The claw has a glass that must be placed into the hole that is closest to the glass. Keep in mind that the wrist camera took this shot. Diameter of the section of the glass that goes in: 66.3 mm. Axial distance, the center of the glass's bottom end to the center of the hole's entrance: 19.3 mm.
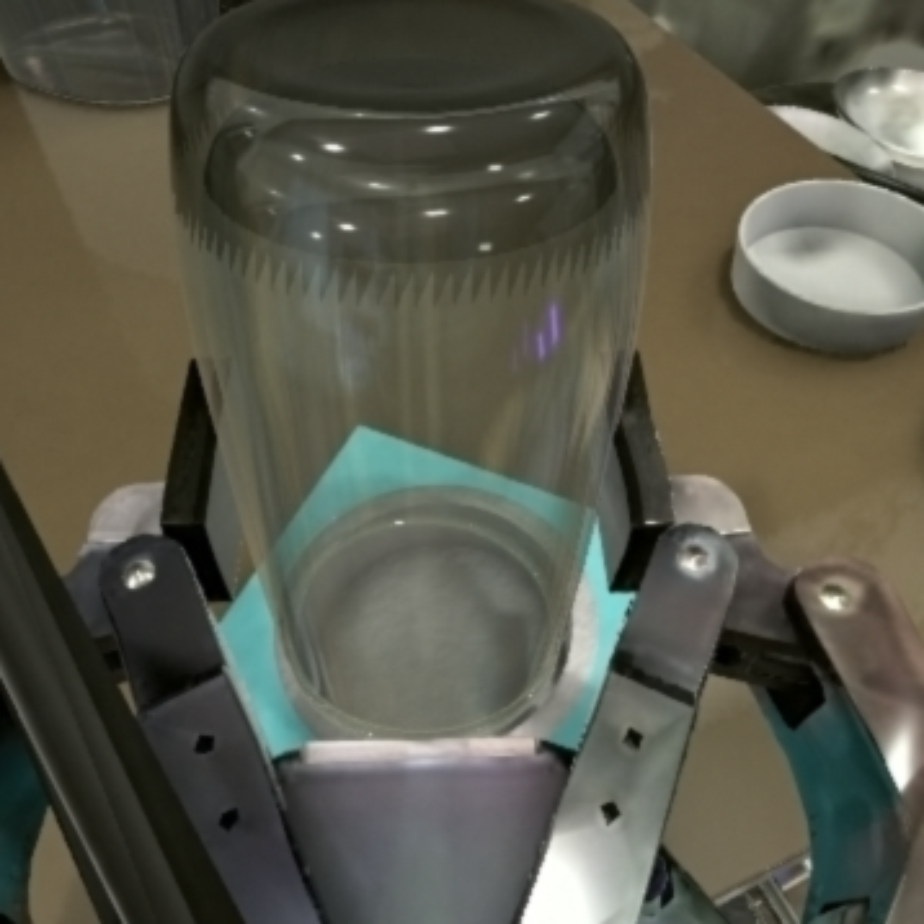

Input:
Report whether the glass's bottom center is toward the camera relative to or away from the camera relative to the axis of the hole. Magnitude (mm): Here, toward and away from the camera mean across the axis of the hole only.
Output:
Toward, 10.7 mm
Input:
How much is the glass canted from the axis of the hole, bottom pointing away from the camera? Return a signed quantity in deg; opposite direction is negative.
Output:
-8
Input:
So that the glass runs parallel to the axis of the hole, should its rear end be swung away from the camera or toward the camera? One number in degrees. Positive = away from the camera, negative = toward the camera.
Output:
-8
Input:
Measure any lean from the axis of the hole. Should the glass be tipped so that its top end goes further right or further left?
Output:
left
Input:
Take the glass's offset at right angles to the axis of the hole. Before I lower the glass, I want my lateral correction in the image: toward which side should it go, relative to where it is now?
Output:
The right.
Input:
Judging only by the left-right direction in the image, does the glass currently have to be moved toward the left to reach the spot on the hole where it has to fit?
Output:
No
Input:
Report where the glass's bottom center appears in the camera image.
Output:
(422, 622)
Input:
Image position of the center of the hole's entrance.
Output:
(434, 616)
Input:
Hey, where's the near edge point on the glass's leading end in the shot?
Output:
(442, 751)
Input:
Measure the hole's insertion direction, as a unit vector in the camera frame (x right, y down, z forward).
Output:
[0.05, 0.59, 0.81]
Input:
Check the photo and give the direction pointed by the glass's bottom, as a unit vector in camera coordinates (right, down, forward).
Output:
[-0.01, 0.71, 0.71]
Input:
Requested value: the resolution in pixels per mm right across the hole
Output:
3.8
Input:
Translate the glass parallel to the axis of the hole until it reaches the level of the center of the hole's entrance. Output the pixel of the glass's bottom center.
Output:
(428, 655)
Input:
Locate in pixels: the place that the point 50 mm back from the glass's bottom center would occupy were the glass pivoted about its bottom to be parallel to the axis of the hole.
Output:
(402, 501)
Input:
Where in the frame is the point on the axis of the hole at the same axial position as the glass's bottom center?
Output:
(429, 580)
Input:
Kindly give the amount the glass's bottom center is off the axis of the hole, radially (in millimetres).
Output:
11.1 mm
